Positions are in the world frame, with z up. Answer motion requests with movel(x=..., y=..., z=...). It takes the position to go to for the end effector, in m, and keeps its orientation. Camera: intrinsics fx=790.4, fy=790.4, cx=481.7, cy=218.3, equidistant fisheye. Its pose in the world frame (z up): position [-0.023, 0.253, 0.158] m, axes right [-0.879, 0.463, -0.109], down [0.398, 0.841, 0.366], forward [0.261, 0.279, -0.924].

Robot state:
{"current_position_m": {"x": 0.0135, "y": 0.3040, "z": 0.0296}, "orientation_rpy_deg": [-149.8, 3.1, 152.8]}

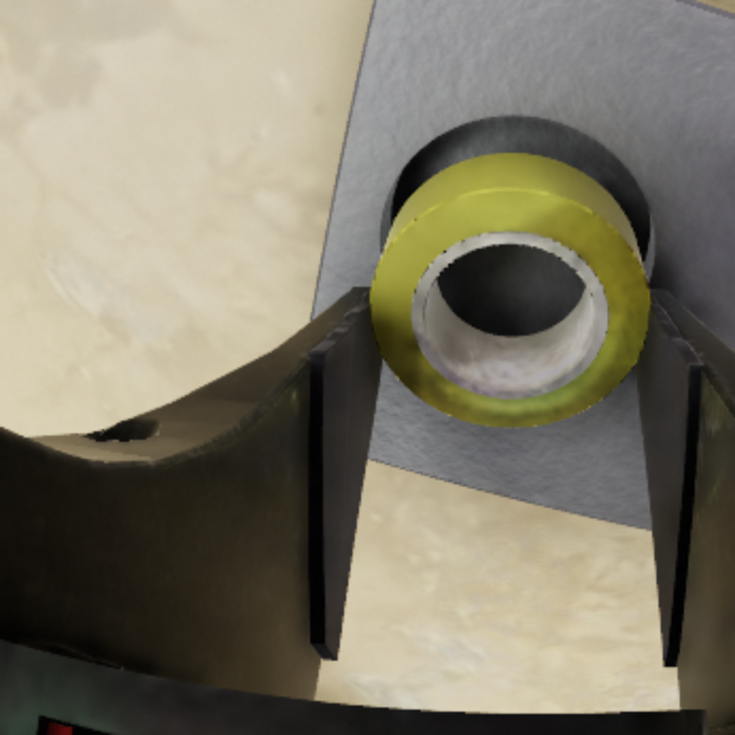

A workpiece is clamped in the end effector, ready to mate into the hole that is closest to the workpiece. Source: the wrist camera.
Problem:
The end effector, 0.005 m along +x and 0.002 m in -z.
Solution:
movel(x=0.0185, y=0.3040, z=0.0276)
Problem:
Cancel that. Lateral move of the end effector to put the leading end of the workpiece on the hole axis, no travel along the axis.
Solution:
movel(x=0.0115, y=0.3013, z=0.0296)
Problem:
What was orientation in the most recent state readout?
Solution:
[-149.8, 3.1, 152.8]
